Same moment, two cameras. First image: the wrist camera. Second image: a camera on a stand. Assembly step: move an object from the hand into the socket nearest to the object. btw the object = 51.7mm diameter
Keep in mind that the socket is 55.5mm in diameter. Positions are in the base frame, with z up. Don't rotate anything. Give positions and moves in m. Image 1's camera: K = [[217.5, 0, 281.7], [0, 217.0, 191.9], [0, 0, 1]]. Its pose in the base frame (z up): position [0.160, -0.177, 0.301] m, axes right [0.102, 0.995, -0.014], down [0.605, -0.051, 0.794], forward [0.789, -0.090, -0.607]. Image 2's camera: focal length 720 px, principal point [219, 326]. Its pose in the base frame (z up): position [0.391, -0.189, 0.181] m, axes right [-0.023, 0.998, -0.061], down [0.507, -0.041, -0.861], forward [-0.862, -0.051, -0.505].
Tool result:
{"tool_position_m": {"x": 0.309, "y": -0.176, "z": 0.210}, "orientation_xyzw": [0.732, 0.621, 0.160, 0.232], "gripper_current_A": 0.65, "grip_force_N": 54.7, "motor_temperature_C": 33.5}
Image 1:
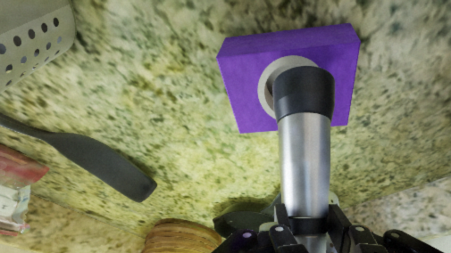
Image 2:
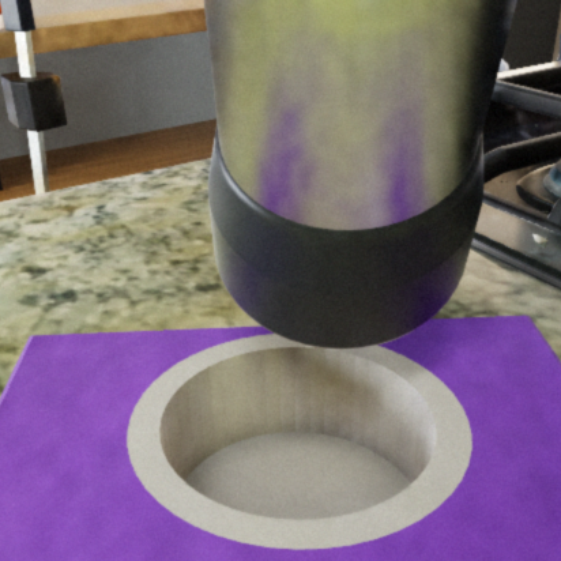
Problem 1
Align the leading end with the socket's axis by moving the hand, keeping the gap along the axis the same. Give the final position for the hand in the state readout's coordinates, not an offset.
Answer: {"x": 0.331, "y": -0.187, "z": 0.210}
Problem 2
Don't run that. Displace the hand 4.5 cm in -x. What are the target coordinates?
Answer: {"x": 0.264, "y": -0.176, "z": 0.210}
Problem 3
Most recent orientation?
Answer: [0.732, 0.621, 0.160, 0.232]
